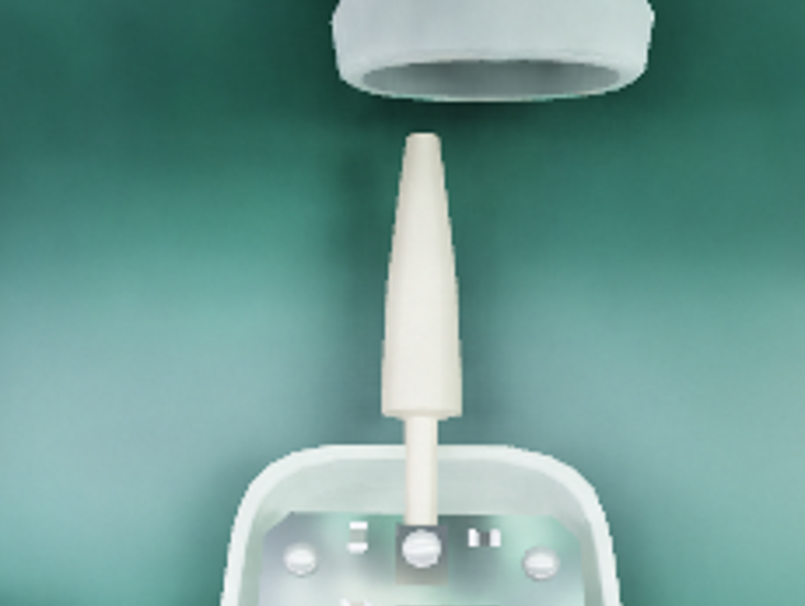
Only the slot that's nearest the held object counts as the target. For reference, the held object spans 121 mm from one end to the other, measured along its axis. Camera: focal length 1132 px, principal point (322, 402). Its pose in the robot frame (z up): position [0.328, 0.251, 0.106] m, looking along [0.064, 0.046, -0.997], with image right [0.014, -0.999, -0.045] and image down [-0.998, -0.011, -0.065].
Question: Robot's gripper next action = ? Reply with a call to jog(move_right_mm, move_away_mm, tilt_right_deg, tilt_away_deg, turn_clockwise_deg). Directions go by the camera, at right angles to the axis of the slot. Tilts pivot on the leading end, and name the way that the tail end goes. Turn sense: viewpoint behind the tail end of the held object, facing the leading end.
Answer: jog(5.8, -2.5, 0, 5, 0)
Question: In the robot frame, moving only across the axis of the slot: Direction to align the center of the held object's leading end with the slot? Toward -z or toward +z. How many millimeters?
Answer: +z, 3 mm
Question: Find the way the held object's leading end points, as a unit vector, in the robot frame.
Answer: [1.00, 0.00, -0.08]
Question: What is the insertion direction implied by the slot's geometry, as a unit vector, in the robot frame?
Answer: [1.00, 0.00, 0.00]
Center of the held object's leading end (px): (422, 138)
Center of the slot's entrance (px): (490, 78)
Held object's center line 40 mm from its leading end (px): (420, 597)
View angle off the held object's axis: 69°
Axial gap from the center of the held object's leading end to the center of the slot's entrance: 4 mm
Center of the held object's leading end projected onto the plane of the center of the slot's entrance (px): (423, 89)
